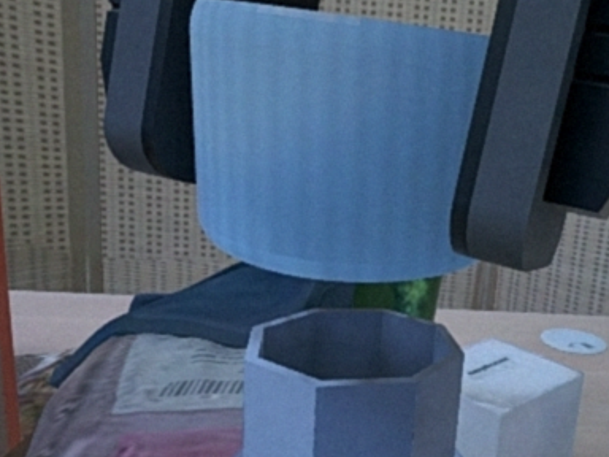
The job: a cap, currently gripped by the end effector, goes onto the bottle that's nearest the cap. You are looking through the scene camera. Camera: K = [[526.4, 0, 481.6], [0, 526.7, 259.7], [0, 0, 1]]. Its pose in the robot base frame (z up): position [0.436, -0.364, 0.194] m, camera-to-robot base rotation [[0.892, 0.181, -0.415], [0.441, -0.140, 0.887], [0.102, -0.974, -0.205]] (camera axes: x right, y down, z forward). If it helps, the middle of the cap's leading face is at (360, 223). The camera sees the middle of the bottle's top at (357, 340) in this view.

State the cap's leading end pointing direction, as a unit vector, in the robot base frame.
[-0.10, 0.15, -0.98]
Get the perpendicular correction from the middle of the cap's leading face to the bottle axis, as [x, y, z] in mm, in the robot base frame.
[-1.8, 3.1, 0.0]
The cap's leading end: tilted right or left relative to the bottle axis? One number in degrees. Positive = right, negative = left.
1
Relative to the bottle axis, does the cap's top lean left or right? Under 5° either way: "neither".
neither
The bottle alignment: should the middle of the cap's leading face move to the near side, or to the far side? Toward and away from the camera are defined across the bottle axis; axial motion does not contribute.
Far side
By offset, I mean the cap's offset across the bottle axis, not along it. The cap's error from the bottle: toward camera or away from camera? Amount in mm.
Toward camera, 3.6 mm.
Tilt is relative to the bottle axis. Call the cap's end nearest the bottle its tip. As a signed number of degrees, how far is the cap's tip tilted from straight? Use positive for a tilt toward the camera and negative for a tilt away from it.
-10°
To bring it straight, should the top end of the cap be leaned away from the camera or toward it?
Lean it 10 degrees away from the camera.
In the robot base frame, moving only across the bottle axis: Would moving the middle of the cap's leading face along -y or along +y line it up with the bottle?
+y
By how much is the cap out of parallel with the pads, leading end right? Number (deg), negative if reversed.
0
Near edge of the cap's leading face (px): (356, 285)
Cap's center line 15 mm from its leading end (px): (364, 92)
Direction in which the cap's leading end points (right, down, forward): [-0.12, 0.92, 0.38]
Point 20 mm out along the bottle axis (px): (366, 189)
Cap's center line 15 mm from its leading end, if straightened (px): (367, 92)
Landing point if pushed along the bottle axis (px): (352, 350)
